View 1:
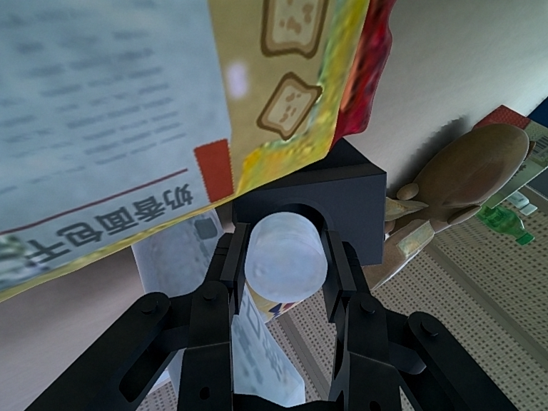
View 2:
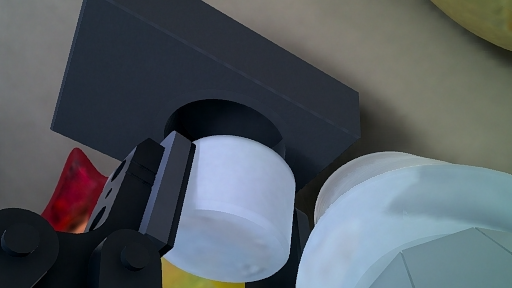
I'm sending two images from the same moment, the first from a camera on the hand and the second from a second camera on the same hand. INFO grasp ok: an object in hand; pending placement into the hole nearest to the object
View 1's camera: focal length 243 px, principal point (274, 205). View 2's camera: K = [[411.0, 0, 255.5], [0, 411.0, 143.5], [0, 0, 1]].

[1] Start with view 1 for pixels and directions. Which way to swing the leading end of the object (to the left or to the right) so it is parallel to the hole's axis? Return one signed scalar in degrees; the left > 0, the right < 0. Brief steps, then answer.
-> Leading end at (284, 242)
20 mm back along its center line: (285, 266)
If it were straight, that would be at (285, 265)
The difference has a component of 0.0 px to the left
At about 2.16 px/mm, that's 0.0 / 2.16 = 0.0 mm
Its back end leans asin(0.0 / 20) = 0° that way
Final answer: 0

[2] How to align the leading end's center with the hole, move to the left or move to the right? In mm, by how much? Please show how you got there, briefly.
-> Leading end at (284, 242), hole at (294, 234)
Gap along the axis ≈ 8.8 mm
Pushed straight in, it lands at (283, 234)
Its miss has a component of 10.5 px to the left
Scale that way ≈ 1.75 px/mm
Offset = 10.5 / 1.75 = 6.0 mm
Final answer: 6.0 mm right
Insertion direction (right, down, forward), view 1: [0.01, -0.40, 0.92]
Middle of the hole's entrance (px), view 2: (224, 147)
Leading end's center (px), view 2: (234, 178)
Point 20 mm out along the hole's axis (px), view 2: (209, 197)
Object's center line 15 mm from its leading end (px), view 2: (224, 218)
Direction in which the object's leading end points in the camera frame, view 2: [0.14, -0.70, 0.70]
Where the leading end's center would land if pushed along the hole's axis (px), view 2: (239, 157)
